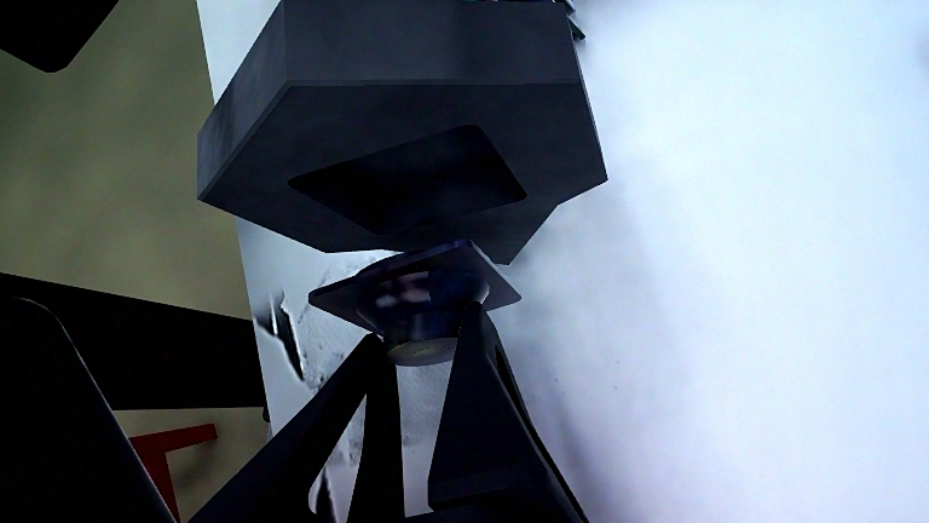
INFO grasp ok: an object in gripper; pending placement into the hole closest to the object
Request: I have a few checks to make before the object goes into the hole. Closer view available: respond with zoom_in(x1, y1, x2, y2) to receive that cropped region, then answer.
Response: zoom_in(210, 30, 610, 430)
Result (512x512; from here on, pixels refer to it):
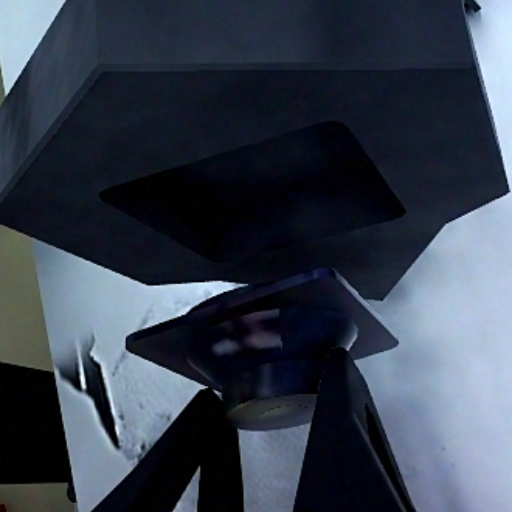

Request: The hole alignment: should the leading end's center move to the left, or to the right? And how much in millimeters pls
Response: Right, 2.4 mm

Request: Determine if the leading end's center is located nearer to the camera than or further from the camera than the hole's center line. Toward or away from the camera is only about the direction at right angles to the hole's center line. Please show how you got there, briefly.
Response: Leading end at (269, 320), hole at (266, 205)
Gap along the axis ≈ 19.5 mm
Pushed straight in, it lands at (261, 249)
Its miss has a component of 42.2 px further from the camera
Scale that way ≈ 1.58 px/mm
Offset = 42.2 / 1.58 = 26.7 mm
Answer: Further

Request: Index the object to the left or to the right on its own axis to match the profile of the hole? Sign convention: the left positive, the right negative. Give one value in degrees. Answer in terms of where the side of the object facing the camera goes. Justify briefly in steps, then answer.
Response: Across its leading end, its midline runs from (190, 347) to (354, 291)
Matched to the hole, that would run from (189, 347) to (355, 292)
So it's rolled about 1° to the left
Answer: -1

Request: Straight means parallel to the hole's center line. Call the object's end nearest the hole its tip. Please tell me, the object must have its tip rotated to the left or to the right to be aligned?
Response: To the right.

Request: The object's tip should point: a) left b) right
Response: b

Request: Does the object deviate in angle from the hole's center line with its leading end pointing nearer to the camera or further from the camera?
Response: Further

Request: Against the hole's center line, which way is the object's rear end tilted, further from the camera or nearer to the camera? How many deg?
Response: Nearer, 9 degrees
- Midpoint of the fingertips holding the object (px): (281, 383)
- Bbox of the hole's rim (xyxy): [89, 116, 409, 264]
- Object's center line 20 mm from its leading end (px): (280, 395)
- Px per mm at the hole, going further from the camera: 1.8
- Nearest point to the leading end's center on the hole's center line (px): (276, 287)
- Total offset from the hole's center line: 26.8 mm
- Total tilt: 10 degrees
